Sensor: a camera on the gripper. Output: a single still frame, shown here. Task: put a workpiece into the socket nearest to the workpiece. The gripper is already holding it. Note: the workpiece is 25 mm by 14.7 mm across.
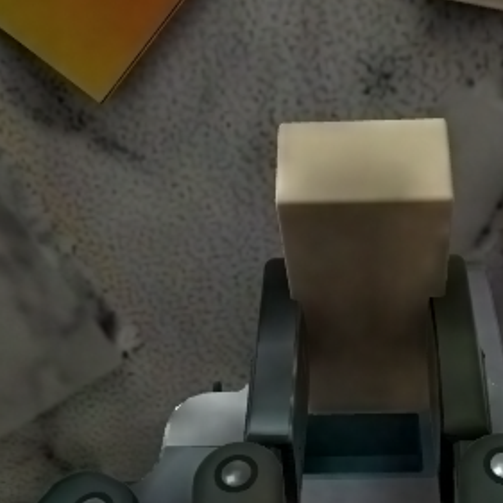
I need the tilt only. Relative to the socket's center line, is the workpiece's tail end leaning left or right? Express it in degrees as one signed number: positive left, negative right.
0
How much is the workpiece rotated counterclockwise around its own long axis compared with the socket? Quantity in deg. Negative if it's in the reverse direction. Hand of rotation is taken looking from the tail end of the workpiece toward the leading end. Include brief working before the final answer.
Across its leading end, its midline runs from (309, 381) to (432, 378)
Matched to the socket, that would run from (309, 381) to (432, 378)
So it's rolled about 0°
So: 0
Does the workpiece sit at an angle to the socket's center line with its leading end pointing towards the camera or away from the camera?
Away
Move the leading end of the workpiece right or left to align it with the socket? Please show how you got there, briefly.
Leading end at (370, 379), socket at (358, 442)
Gap along the axis ≈ 17.8 mm
Pushed straight in, it lands at (372, 442)
Its miss has a component of 14.3 px right
Scale that way ≈ 4.7 px/mm
Offset = 14.3 / 4.7 = 3.0 mm
So: Left
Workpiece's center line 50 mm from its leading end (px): (366, 251)
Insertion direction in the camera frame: [0.04, 0.87, 0.49]
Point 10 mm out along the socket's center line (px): (356, 407)
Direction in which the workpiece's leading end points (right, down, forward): [0.05, 0.62, 0.78]
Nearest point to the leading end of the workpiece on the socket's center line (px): (355, 379)
